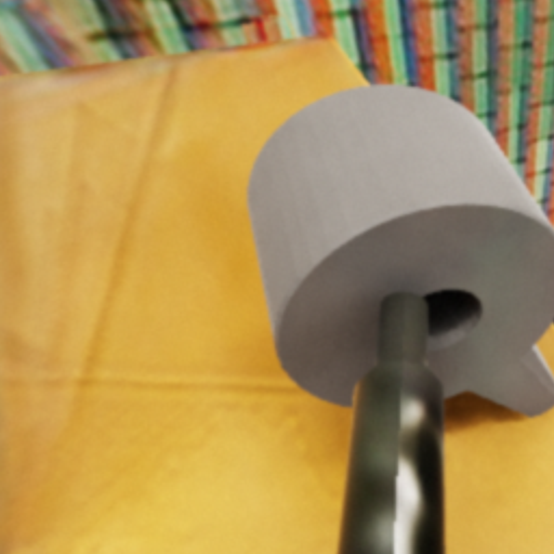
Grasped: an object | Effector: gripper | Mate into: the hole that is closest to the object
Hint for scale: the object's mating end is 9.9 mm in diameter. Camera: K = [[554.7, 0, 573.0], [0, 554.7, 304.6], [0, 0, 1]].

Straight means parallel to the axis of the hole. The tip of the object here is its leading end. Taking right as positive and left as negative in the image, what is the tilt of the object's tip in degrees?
17°
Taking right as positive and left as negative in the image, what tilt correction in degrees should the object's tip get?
-17°
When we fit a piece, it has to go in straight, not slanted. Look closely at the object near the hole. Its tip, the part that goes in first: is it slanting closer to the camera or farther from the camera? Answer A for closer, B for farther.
B
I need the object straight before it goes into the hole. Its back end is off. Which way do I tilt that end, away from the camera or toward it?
Away from the camera.
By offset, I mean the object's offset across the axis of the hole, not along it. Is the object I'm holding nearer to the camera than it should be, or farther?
It's nearer than it should be.
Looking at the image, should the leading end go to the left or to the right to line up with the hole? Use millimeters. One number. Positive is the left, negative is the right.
-4
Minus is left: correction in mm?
4 mm
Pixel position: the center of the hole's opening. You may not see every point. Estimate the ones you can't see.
[439, 321]
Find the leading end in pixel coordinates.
[404, 306]
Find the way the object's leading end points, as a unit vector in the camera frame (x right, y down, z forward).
[-0.15, -0.76, 0.63]
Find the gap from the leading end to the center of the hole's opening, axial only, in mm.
2
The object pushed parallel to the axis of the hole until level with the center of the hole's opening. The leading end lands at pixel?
[401, 298]
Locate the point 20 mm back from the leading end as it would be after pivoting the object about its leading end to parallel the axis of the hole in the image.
[453, 433]
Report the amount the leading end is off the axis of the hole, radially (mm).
8
